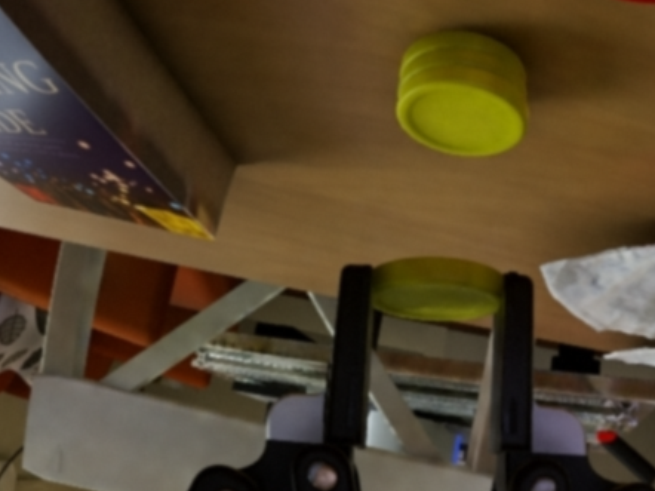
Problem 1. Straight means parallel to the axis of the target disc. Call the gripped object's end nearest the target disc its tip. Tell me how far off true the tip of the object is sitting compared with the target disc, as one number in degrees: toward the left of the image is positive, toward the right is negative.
7°
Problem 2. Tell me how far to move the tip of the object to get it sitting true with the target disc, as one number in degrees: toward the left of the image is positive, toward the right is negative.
-7°
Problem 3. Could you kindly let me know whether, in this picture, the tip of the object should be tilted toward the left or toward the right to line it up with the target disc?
The tip should be tilted toward the right.
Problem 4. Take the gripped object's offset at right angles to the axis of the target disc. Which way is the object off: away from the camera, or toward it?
away
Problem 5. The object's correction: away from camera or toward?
Toward the camera.
